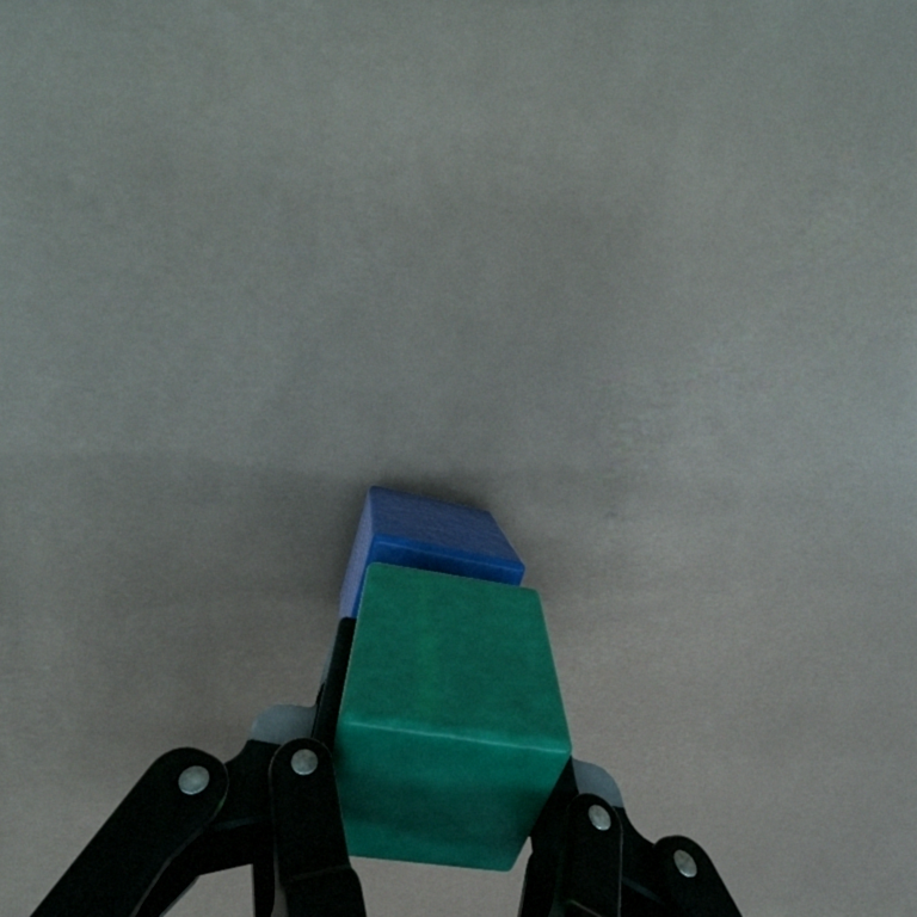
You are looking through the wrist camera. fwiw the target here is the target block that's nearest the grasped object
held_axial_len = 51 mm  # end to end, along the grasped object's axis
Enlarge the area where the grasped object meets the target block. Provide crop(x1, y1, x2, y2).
crop(160, 380, 640, 860)
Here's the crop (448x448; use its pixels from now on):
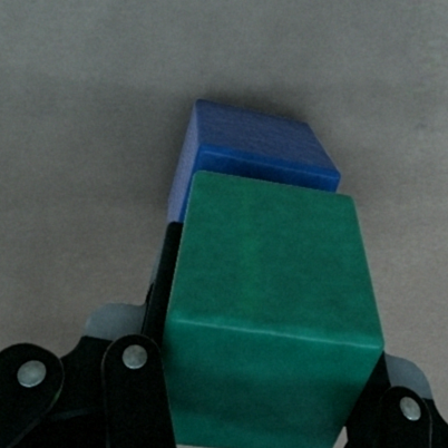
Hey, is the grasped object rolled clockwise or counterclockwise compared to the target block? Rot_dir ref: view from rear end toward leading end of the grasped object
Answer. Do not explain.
counterclockwise
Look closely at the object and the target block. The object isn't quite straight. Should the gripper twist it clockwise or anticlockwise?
clockwise
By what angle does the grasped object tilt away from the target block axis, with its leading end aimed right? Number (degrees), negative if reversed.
11.0
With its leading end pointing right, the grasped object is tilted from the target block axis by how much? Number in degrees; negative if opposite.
11.0
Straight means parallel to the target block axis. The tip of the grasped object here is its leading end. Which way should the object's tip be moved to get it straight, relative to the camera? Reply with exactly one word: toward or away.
away
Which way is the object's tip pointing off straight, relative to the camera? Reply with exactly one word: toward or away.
toward
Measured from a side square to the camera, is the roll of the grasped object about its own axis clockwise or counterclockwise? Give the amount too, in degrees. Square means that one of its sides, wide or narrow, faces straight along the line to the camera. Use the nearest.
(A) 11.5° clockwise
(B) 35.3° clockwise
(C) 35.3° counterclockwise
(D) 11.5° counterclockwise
A
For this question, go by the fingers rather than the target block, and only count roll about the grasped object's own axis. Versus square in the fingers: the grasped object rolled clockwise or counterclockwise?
counterclockwise
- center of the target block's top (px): [254, 225]
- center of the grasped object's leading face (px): [259, 238]
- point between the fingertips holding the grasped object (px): [260, 255]
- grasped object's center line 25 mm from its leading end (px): [258, 305]
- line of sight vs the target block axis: 32.4°
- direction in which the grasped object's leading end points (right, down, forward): [-0.02, -0.47, 0.88]
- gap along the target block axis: 9.1 mm
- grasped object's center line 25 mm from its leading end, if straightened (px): [272, 289]
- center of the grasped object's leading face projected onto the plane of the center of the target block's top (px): [255, 223]
